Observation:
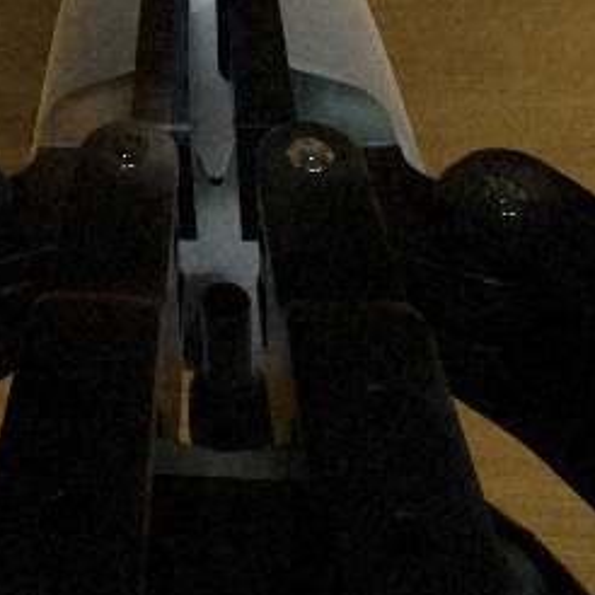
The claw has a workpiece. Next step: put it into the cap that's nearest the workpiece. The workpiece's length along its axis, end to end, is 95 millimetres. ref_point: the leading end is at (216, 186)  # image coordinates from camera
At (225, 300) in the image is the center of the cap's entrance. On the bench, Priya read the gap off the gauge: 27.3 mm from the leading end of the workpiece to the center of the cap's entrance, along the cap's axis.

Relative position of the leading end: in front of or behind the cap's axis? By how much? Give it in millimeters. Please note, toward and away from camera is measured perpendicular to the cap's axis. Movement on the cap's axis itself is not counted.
0 mm
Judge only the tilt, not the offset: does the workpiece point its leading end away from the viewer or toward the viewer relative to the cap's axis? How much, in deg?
away, 7 deg
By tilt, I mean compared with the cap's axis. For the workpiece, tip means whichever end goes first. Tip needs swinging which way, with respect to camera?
Toward the camera.
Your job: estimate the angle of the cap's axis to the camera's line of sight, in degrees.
44 deg
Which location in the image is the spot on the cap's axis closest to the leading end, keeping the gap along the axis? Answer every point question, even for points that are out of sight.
(218, 187)
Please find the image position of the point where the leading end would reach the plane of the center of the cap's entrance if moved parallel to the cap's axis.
(223, 299)
